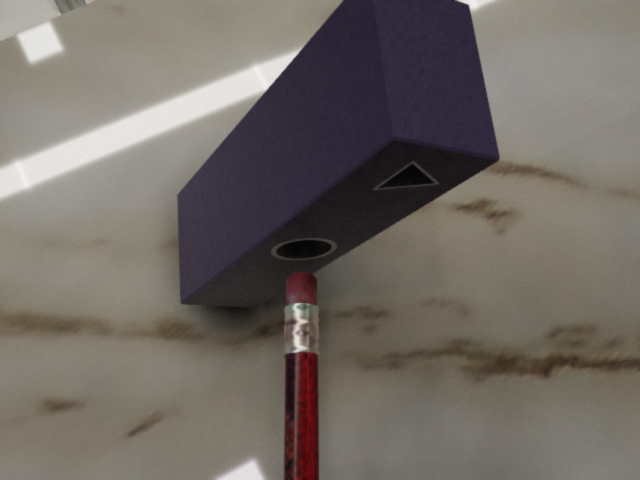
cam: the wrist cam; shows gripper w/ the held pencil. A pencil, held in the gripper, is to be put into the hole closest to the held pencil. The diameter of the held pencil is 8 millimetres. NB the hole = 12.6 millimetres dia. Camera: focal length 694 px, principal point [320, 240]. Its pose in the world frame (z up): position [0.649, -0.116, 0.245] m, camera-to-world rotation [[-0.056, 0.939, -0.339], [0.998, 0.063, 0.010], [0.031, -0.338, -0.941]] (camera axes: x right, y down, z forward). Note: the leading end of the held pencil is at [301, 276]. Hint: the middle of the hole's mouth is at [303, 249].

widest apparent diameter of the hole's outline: 56 px
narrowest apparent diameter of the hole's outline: 18 px
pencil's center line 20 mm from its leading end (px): [301, 359]
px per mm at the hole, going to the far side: 1.4
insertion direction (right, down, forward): [-0.09, -0.94, 0.33]
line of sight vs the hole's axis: 71.2°
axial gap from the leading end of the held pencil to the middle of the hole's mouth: 0.004 m
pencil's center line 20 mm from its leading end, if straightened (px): [309, 360]
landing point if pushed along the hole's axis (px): [300, 260]
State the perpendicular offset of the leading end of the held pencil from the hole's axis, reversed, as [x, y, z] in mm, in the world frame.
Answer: [-0.1, 0.8, 8.1]
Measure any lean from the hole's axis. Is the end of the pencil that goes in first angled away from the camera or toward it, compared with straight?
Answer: away
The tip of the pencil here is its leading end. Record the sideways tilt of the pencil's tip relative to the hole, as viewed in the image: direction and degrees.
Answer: Right, 4.8°
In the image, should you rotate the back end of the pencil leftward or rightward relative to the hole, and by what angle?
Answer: Rightward, 4.8°
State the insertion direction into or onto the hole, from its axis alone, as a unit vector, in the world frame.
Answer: [-0.99, -0.15, 0.00]
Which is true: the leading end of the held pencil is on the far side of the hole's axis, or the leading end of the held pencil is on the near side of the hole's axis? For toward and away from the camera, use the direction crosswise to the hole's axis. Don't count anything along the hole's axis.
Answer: far side
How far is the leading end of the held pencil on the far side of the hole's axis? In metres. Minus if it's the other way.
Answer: 0.008
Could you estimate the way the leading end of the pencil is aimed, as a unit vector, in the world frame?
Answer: [-0.99, -0.06, -0.08]
